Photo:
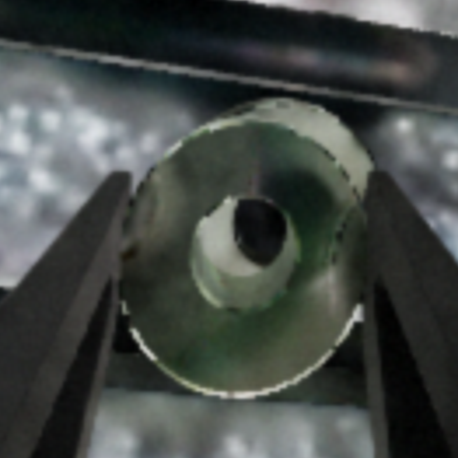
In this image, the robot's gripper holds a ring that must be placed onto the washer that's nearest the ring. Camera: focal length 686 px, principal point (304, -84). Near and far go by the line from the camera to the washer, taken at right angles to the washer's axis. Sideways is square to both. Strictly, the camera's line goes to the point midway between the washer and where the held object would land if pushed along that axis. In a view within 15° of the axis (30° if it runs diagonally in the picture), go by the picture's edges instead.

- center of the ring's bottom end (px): (243, 228)
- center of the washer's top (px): (278, 220)
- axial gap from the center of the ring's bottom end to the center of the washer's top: 8.8 mm
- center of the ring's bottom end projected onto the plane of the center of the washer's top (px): (239, 213)
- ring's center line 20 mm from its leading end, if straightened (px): (255, 271)
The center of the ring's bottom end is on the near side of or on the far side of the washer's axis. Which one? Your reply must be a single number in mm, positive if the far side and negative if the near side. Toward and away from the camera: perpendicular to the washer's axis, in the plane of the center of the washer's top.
-4.5
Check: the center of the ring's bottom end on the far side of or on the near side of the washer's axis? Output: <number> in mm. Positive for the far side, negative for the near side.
-4.5
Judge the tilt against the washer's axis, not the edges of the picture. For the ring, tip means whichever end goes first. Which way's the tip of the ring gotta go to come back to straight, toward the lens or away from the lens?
Toward
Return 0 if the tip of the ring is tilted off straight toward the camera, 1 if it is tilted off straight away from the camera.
1
